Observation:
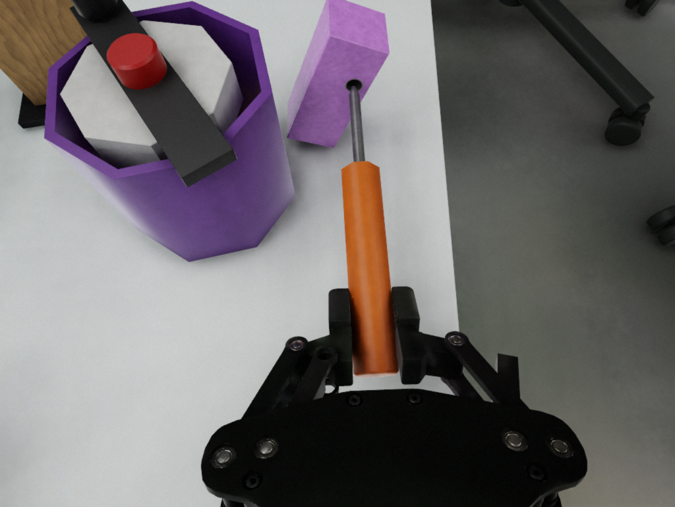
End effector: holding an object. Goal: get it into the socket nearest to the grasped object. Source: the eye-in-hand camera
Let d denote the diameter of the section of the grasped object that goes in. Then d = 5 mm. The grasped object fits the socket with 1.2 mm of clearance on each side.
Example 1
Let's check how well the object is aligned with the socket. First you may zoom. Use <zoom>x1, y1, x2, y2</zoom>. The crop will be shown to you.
<zoom>300, 50, 400, 150</zoom>
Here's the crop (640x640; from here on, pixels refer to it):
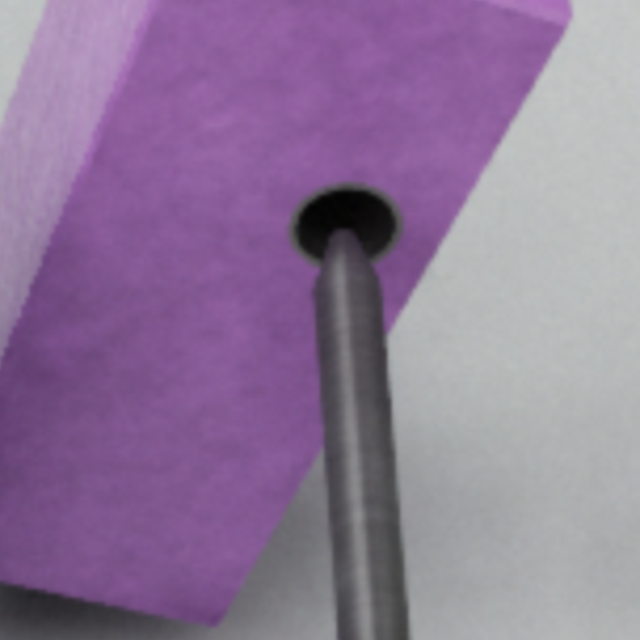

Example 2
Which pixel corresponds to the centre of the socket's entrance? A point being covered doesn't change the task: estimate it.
(345, 227)

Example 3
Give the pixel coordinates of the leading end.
(343, 234)

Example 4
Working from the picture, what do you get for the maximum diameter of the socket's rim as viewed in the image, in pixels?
100

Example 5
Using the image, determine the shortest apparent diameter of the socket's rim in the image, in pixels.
76

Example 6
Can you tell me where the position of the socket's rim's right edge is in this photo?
(395, 222)

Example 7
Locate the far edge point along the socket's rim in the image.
(348, 265)

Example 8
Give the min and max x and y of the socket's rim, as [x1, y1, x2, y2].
[295, 188, 395, 265]

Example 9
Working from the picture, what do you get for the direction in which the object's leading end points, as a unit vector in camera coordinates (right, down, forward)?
[-0.05, -0.94, 0.35]

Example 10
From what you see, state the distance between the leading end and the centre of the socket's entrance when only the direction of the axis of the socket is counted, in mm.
3.7

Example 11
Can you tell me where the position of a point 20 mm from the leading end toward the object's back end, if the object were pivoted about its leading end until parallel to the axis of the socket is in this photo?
(357, 452)

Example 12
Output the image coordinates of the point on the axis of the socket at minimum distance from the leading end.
(348, 265)

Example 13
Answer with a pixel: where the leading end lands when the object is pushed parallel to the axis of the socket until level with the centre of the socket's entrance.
(340, 196)

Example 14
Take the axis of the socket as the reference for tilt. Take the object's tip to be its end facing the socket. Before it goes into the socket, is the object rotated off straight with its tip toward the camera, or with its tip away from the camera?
It's rotated with its tip toward the camera.

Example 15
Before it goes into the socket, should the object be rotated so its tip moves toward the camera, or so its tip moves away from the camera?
It should be rotated so its tip moves away from the camera.

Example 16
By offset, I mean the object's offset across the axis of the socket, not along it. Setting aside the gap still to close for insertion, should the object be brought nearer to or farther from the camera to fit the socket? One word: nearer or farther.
farther

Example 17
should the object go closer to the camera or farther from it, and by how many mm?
farther from the camera, 3.0 mm

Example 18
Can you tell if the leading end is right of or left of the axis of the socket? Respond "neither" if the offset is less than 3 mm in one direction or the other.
neither

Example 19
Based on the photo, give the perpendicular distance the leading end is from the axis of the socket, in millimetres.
3.0
